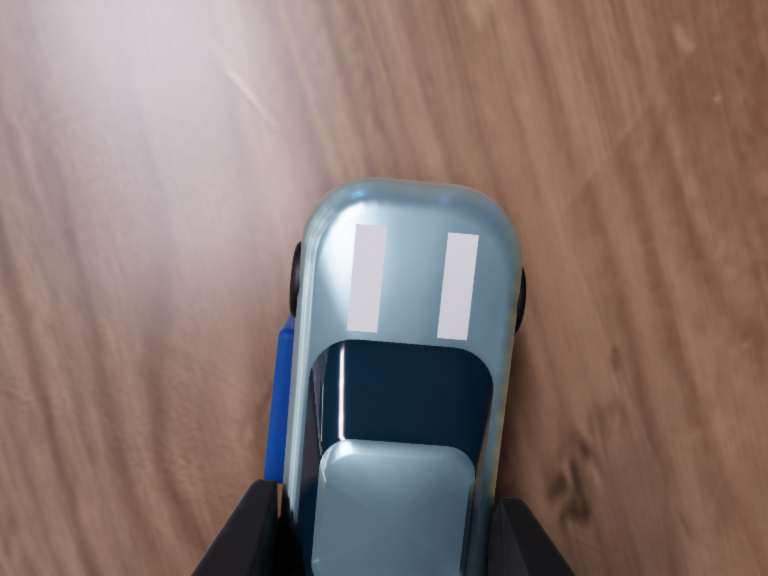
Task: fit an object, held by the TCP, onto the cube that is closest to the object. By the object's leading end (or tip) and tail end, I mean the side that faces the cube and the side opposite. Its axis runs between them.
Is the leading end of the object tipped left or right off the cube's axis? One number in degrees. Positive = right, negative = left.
3

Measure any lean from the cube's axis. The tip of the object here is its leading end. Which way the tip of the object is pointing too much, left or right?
It points too much to the right.

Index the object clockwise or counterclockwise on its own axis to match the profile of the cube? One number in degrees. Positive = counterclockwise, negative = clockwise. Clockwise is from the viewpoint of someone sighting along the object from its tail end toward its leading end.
-1

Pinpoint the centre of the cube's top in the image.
(349,415)

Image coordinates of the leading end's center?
(390,416)

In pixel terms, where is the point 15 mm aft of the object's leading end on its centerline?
(396,453)

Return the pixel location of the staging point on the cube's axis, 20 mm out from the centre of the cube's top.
(353,459)

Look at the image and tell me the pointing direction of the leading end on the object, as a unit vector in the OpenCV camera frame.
[-0.04, -0.14, 0.99]

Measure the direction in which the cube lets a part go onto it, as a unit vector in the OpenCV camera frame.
[-0.08, -0.09, 0.99]

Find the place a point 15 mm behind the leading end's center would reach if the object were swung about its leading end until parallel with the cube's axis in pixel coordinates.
(400,448)

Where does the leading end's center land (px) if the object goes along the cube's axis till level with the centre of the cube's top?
(389,411)
